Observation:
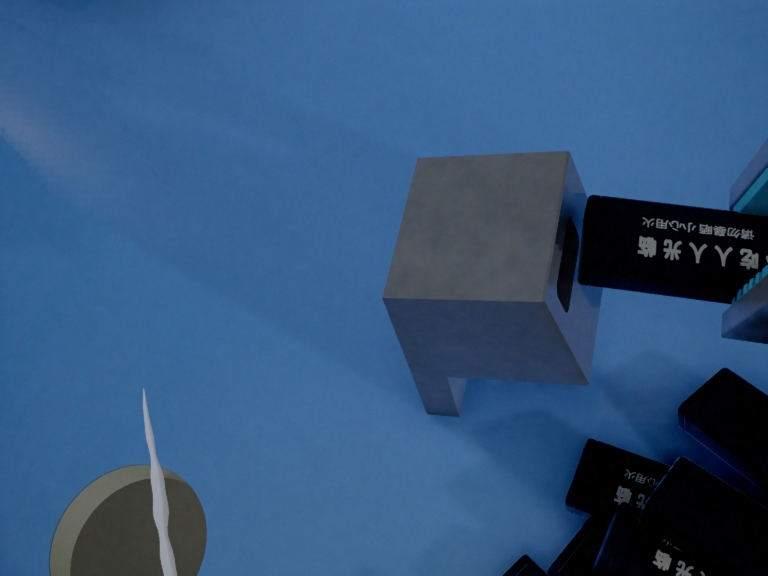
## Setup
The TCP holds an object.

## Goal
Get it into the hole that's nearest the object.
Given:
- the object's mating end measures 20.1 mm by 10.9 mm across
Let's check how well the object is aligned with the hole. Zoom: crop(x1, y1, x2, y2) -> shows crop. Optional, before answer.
crop(428, 60, 768, 400)
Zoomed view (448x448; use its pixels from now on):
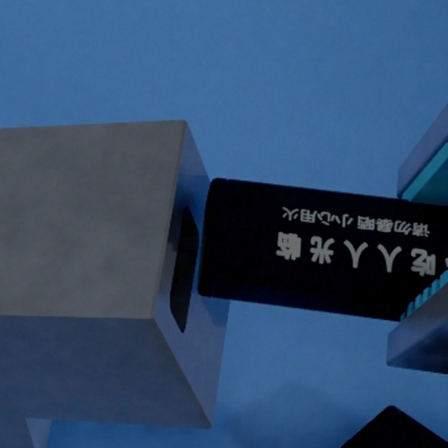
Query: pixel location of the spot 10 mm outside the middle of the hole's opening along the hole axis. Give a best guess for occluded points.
(241, 269)
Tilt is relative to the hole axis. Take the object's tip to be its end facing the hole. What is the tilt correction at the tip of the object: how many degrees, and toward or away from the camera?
18° away from the camera
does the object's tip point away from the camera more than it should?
no
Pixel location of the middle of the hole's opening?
(184, 269)
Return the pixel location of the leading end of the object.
(203, 235)
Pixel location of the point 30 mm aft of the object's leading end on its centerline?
(379, 257)
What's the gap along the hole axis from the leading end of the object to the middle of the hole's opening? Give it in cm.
0.28 cm
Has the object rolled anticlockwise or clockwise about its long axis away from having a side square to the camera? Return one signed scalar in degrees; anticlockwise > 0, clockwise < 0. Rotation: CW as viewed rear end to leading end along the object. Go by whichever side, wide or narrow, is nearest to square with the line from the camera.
-30
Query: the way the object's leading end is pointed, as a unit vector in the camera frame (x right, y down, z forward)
[-0.98, -0.13, 0.14]
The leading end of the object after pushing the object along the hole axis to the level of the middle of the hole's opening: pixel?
(187, 235)
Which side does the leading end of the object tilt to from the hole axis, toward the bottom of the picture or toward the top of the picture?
Up
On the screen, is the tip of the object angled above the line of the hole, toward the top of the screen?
Yes
